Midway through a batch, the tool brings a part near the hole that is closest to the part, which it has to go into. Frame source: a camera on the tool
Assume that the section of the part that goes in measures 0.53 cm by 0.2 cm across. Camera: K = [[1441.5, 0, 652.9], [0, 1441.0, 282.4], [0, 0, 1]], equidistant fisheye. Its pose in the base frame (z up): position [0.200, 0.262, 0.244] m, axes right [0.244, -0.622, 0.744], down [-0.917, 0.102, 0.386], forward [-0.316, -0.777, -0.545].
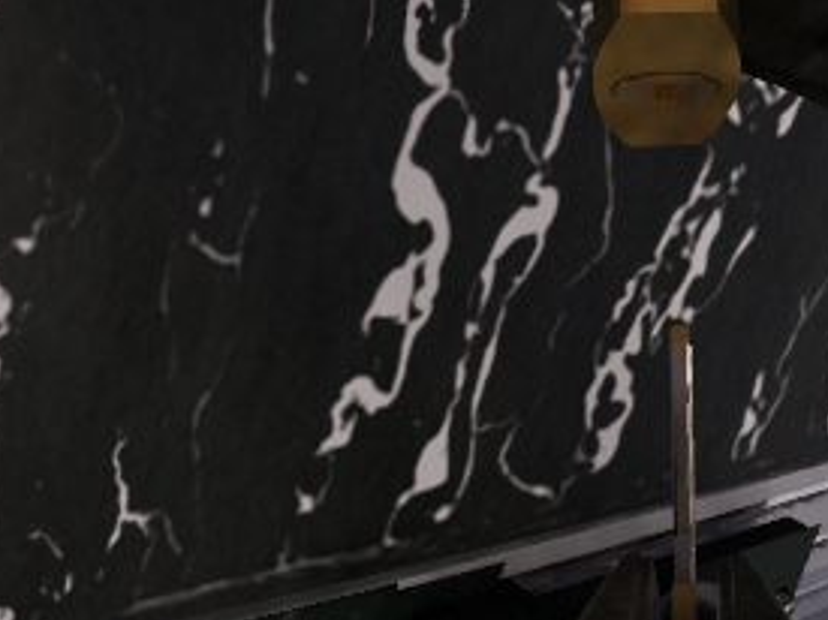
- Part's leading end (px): (680, 325)
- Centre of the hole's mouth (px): (666, 91)
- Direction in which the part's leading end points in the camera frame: [-0.02, -1.00, 0.07]
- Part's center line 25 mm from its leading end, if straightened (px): (687, 579)
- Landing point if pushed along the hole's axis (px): (671, 72)
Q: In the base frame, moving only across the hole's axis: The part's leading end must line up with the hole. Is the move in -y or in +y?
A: -y
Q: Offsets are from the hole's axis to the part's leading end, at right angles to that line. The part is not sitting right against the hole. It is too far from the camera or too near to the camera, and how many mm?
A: Too near to the camera, by 6.7 mm.
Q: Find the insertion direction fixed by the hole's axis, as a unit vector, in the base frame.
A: [0.85, -0.21, -0.49]
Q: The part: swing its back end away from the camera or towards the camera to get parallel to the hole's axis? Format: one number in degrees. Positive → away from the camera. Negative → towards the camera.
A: -5
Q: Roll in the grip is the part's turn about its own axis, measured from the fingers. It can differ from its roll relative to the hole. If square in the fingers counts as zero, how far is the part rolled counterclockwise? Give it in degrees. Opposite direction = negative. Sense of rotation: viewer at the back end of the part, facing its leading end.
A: +3
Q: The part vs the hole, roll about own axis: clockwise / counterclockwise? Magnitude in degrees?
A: Counterclockwise, 4°
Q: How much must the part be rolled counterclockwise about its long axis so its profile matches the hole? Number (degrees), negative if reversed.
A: -4
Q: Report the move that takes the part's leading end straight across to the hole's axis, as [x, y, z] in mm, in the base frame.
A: [-3.2, -4.7, -3.5]
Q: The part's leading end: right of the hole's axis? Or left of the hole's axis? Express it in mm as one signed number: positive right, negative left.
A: +0.6
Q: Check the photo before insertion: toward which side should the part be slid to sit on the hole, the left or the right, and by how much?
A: The left, 0.6 mm
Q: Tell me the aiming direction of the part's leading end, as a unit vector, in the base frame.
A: [0.89, -0.15, -0.44]
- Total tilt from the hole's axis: 5°
